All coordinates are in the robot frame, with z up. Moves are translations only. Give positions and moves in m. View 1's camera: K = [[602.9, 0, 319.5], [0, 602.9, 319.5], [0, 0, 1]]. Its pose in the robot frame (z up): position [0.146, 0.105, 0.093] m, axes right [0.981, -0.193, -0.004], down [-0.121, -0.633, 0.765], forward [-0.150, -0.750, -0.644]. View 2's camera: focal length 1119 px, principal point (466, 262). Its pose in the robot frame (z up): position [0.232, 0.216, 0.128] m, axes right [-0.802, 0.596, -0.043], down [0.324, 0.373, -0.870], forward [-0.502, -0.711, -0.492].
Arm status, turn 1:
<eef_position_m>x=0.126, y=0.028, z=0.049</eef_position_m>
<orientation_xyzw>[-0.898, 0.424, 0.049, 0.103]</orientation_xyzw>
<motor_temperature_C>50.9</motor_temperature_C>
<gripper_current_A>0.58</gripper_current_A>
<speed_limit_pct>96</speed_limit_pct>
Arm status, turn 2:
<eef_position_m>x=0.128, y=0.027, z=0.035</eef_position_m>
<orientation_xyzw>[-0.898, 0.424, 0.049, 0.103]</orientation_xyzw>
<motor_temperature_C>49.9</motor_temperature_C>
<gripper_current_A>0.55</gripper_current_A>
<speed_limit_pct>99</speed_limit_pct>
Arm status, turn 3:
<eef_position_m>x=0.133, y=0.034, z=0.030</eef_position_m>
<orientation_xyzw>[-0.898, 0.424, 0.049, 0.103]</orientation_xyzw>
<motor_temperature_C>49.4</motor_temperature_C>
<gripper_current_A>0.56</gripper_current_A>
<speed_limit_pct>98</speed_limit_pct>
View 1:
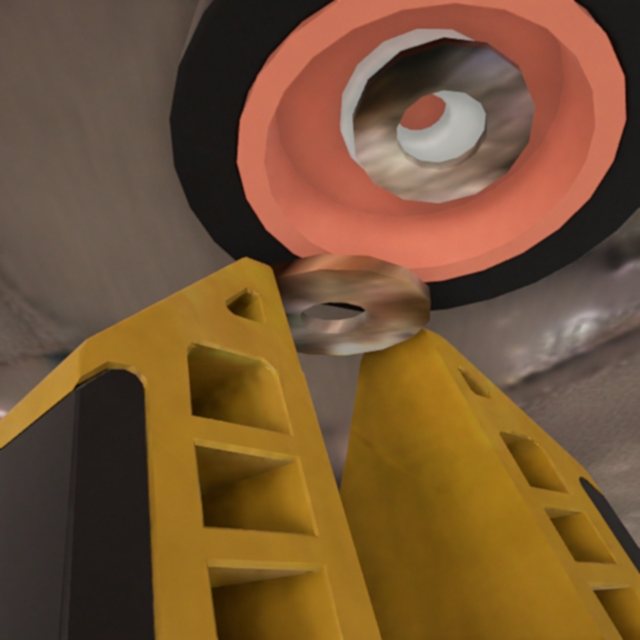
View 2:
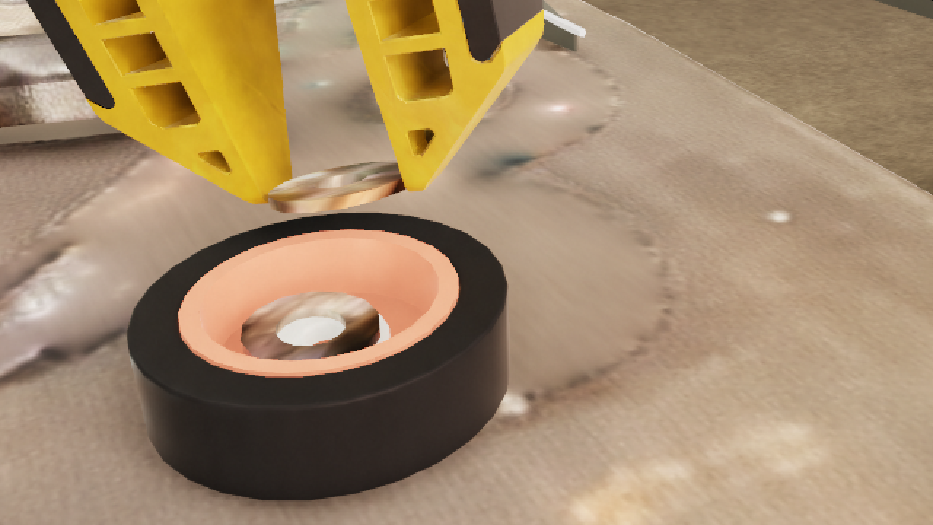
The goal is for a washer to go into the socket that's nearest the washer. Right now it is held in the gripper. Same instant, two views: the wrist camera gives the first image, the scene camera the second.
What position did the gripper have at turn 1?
x=0.126, y=0.028, z=0.049
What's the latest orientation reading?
[-0.898, 0.424, 0.049, 0.103]
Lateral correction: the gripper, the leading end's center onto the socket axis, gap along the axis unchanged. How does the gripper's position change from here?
x=0.016, y=0.016, z=0.000
